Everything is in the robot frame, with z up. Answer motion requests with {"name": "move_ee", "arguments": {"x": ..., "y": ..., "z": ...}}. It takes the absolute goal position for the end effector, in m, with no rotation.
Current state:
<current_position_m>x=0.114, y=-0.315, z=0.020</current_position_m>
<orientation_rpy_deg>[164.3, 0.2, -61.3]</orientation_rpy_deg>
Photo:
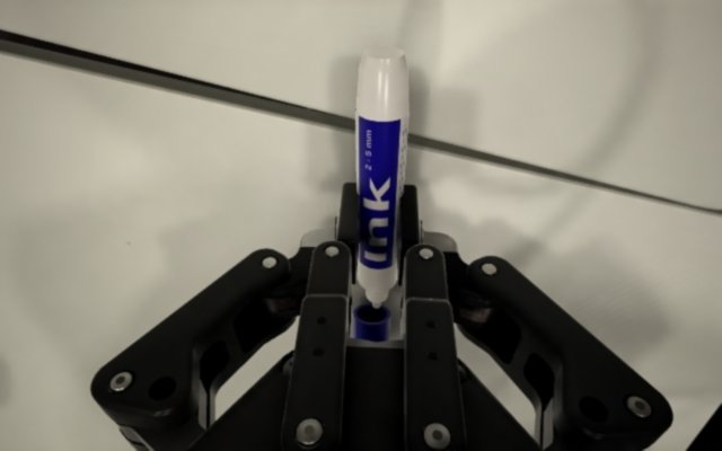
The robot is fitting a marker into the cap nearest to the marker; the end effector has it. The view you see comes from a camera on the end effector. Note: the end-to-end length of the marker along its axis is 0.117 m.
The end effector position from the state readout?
x=0.114, y=-0.315, z=0.020
